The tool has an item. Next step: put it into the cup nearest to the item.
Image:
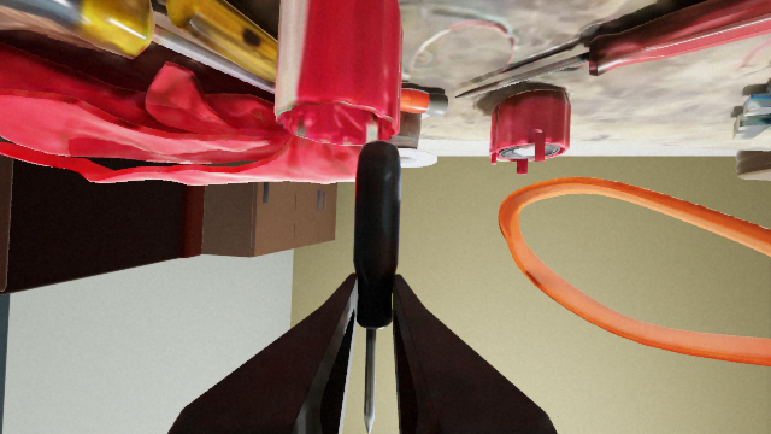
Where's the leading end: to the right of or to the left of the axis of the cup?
right
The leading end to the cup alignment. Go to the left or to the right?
left
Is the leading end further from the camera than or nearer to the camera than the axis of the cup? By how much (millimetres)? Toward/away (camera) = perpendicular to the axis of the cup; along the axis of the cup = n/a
further, 6.7 mm
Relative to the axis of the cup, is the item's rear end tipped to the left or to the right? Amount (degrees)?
right, 0.5°
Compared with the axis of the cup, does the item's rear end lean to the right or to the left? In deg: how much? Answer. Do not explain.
right, 0.5°
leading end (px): x=379, y=143
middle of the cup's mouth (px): x=339, y=128
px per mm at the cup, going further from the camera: 0.9
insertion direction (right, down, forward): [0.04, -1.00, 0.01]
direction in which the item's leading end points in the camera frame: [0.03, -1.00, 0.02]
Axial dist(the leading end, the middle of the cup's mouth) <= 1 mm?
no
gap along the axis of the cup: 2.8 mm
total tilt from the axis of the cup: 0.8°
